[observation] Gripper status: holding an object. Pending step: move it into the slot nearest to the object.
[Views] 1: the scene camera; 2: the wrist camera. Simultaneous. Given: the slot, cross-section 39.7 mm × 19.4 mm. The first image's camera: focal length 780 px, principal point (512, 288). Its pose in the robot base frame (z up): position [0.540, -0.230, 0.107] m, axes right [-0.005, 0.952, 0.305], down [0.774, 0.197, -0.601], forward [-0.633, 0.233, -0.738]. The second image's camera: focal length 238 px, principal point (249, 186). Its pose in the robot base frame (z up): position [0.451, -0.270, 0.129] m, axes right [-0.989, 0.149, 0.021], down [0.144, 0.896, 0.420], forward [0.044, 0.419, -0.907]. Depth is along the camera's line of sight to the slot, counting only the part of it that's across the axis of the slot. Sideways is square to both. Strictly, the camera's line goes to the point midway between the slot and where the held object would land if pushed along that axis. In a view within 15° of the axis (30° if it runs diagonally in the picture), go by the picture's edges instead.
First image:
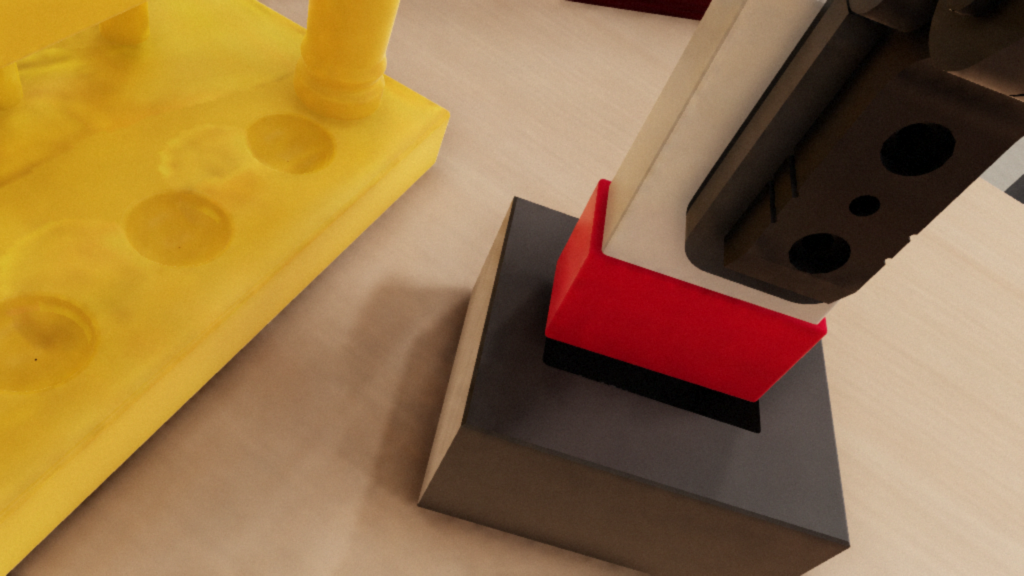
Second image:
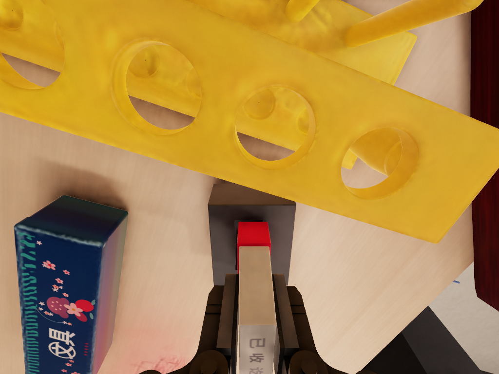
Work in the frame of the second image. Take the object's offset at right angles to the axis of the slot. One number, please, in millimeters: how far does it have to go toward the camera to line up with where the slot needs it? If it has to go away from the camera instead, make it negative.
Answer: -2.3 mm
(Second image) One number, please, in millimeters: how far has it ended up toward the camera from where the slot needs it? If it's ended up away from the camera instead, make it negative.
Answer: +2.3 mm
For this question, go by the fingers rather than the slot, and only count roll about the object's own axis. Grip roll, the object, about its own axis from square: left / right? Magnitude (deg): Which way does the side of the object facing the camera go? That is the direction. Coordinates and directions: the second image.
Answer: 1 degree left
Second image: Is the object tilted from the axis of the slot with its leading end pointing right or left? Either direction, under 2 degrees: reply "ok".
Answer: ok
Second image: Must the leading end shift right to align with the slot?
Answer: no
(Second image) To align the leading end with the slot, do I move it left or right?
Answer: left
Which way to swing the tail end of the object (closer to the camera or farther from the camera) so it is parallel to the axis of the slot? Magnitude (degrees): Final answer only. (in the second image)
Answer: 1 degree farther
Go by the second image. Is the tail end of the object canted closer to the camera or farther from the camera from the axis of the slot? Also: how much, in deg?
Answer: 1 degree closer
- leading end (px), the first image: (653, 331)
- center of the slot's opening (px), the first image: (655, 353)
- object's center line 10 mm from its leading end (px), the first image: (678, 296)
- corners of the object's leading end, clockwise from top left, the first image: (556, 261), (751, 325), (755, 404), (543, 337)
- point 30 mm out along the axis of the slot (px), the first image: (746, 242)
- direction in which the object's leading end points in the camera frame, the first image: [-0.28, 0.60, 0.75]
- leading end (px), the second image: (252, 247)
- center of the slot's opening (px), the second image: (250, 246)
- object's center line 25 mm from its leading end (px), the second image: (253, 277)
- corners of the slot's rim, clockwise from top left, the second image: (234, 220), (266, 220), (264, 270), (235, 270)
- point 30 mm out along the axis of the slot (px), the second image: (251, 283)
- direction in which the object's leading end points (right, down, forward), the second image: [-0.01, -0.40, 0.92]
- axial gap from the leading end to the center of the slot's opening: 3.7 mm
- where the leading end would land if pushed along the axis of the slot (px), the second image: (252, 243)
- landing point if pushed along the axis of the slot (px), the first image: (643, 343)
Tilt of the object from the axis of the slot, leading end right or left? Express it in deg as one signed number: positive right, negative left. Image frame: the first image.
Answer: 1
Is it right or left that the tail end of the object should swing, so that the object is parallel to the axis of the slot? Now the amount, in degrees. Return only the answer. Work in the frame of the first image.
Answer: 1 degree right
